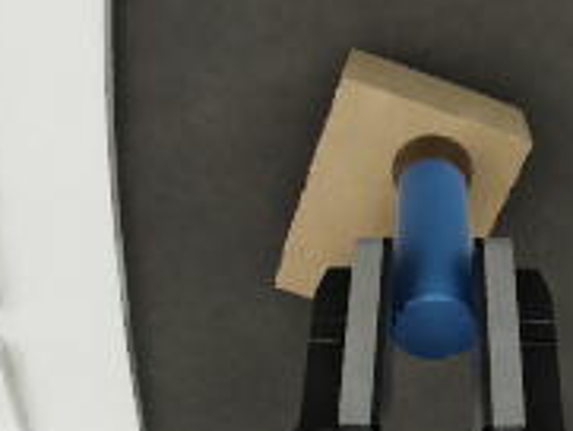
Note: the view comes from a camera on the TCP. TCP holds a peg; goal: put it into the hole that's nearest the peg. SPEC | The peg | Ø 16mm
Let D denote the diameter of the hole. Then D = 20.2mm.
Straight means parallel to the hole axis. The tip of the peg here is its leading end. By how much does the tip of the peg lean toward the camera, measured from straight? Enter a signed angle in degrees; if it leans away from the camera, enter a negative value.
4.9°
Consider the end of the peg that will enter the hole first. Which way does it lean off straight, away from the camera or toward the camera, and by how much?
Toward the camera, 4.9°
